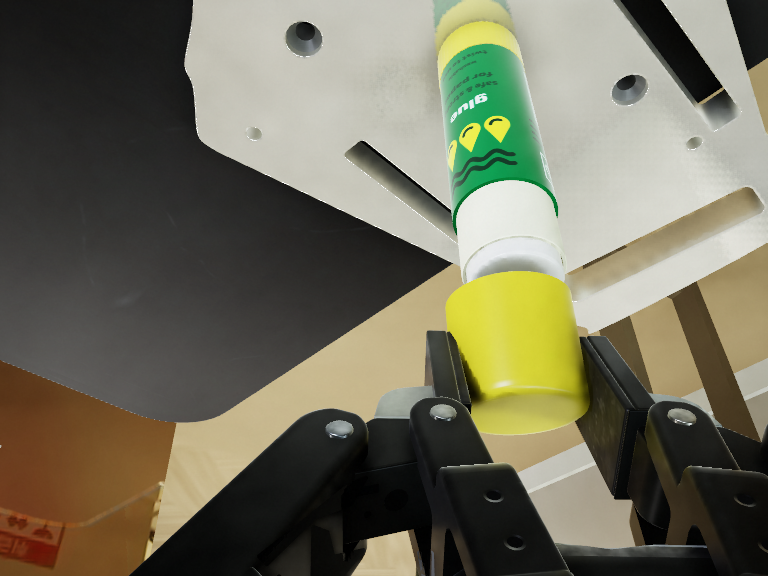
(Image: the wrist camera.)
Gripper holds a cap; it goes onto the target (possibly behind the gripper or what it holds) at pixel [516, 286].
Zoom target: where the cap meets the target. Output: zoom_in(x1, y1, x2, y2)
zoom_in(340, 220, 590, 470)
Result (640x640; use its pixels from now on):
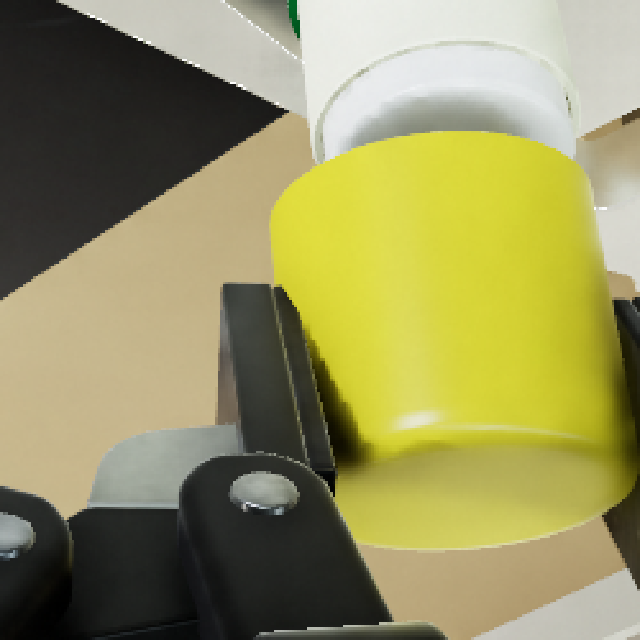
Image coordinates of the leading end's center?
(428, 213)
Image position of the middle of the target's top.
(451, 170)
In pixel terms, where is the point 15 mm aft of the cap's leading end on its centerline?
(447, 352)
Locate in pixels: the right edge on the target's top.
(578, 151)
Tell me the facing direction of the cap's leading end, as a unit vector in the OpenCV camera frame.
[-0.02, -0.86, 0.51]
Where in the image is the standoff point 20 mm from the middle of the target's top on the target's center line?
(478, 334)
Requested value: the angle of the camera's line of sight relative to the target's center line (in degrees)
50°
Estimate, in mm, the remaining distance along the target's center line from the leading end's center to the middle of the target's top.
4.9 mm
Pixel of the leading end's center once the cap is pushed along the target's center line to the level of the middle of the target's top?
(423, 176)
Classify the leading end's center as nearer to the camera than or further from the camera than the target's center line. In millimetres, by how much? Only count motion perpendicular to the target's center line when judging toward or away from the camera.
Further, 0.2 mm
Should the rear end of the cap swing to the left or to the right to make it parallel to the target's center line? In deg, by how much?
Right, 1°
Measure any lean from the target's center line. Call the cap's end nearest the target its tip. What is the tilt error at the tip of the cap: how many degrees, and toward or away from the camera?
10° toward the camera
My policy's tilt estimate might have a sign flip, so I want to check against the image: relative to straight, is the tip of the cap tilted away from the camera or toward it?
The tip is tilted toward the camera.
